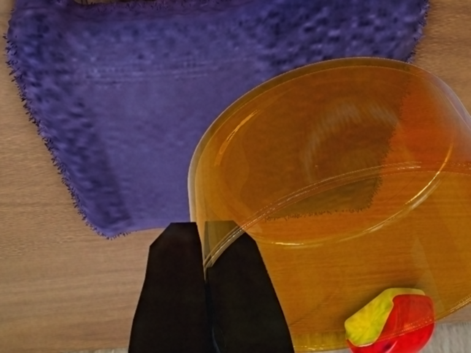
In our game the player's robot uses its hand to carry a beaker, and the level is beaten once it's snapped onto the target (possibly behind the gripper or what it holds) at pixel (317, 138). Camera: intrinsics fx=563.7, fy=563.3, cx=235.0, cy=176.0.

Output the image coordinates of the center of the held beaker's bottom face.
(324, 164)
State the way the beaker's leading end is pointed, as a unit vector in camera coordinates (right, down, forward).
[-0.15, -0.75, 0.64]
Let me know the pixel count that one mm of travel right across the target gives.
3.4
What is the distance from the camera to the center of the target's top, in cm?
17.1 cm
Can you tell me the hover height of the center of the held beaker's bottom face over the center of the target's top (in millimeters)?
8.6 mm
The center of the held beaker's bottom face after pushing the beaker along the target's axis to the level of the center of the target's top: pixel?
(317, 141)
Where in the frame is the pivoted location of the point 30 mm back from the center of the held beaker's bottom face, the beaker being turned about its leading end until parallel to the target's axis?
(351, 255)
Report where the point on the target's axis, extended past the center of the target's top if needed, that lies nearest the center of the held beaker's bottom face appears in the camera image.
(323, 161)
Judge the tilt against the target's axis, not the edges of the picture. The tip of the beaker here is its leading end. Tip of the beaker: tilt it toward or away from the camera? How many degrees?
Toward, 5°
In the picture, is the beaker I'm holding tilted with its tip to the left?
Yes
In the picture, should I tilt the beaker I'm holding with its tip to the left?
No
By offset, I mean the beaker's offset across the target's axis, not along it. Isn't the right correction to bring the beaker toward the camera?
Yes
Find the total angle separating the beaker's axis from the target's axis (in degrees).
5°
